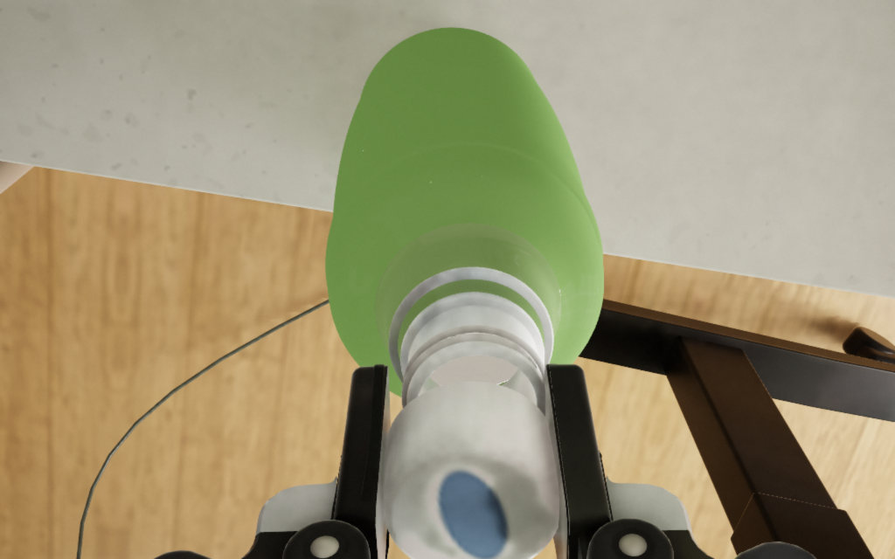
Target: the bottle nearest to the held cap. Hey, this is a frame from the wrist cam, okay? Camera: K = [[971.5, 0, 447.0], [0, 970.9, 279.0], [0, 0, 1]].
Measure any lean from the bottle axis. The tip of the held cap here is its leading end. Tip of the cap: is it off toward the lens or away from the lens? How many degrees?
Toward the lens, 5°
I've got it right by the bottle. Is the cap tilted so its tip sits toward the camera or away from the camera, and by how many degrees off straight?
Tip toward the camera, 5°
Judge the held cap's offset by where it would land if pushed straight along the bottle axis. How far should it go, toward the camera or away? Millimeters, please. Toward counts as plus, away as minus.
+4.4 mm
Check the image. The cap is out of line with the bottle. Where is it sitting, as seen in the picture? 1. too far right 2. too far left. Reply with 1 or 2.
2
